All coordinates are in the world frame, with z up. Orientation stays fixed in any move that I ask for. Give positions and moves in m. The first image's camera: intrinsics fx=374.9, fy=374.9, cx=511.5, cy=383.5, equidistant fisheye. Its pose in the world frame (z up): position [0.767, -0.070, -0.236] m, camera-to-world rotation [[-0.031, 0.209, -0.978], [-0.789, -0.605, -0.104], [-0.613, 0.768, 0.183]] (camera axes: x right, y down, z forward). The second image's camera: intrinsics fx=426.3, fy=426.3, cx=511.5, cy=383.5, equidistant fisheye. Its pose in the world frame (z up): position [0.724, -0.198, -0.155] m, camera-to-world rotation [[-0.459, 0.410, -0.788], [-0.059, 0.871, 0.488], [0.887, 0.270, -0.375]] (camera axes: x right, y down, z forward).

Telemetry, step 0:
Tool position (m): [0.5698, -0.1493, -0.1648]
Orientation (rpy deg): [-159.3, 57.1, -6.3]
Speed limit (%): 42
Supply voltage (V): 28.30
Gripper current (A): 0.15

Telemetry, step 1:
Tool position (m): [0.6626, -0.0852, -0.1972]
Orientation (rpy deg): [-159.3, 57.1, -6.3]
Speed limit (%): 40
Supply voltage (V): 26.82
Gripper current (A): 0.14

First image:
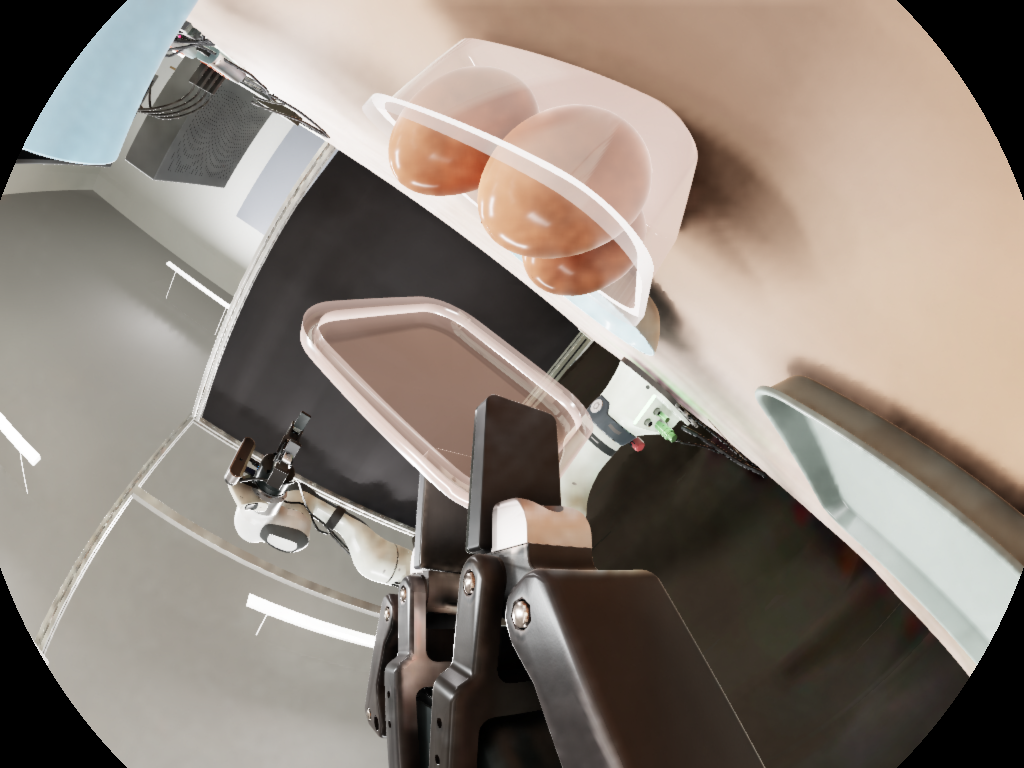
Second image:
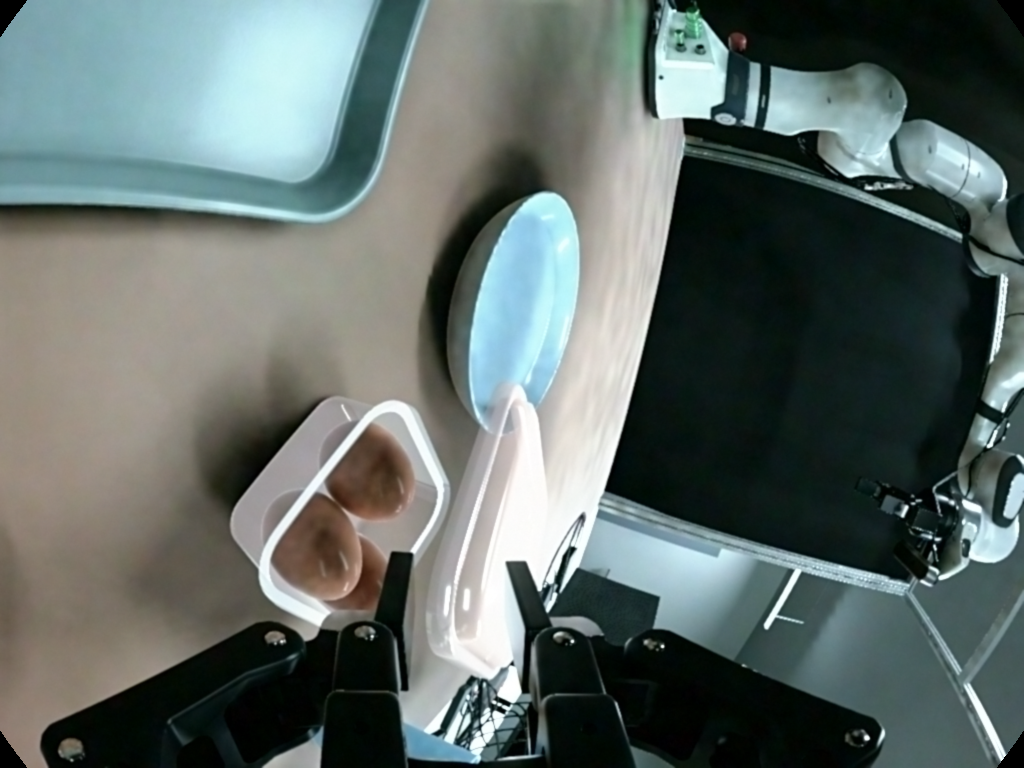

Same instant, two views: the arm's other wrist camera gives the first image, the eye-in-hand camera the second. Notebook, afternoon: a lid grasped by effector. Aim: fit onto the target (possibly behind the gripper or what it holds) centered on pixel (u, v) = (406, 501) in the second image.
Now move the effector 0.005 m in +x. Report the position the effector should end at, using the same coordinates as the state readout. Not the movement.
[0.6676, -0.0852, -0.1972]
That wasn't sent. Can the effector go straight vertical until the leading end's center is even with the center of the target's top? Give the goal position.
[0.6626, -0.0852, -0.2387]
